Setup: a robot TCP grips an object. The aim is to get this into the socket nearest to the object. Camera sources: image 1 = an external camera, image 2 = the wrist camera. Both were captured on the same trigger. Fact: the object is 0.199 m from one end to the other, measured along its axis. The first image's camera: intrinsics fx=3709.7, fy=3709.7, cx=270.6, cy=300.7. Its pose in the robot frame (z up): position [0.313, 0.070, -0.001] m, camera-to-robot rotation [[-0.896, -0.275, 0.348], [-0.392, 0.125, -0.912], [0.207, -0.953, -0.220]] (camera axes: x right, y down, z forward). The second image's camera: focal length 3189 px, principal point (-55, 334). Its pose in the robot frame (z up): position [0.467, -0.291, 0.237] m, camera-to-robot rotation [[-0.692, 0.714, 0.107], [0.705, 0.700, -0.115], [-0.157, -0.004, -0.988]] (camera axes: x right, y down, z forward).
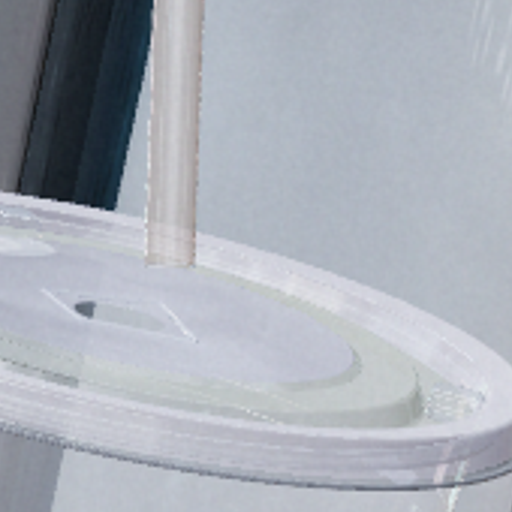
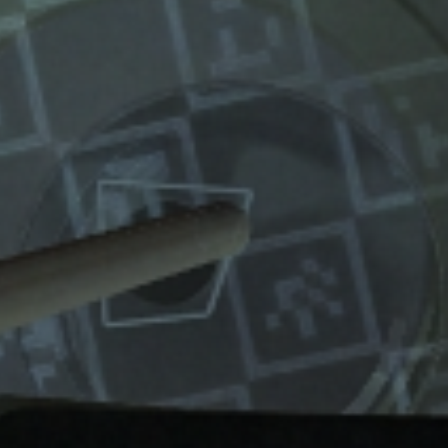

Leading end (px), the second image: (222, 228)
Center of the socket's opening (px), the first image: (132, 312)
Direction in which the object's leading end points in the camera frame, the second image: [0.33, -0.11, 0.94]
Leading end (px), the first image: (169, 266)
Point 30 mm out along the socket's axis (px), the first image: (184, 65)
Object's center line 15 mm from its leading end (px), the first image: (174, 137)
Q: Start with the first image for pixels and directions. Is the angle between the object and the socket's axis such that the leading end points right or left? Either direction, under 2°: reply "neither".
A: Right
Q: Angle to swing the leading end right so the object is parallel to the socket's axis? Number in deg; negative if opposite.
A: -9.8
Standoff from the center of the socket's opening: 7.6 mm
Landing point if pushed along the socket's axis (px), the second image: (227, 231)
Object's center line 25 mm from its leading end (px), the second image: (158, 248)
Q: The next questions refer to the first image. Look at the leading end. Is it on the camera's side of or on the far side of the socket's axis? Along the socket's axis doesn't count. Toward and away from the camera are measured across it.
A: Camera's side
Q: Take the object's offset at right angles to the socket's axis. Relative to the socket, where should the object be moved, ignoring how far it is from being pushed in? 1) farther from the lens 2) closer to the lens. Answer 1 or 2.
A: 1
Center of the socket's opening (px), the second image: (166, 238)
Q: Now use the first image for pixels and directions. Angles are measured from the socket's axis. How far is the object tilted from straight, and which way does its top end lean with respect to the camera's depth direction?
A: 7.3 degrees, top end away from the camera
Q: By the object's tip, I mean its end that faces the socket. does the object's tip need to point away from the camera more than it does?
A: yes
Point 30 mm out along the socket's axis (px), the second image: (139, 228)
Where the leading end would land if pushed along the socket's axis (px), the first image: (156, 329)
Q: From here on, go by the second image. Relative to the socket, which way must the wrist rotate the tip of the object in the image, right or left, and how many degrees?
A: Left, 10.3 degrees
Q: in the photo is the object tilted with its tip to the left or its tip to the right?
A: right
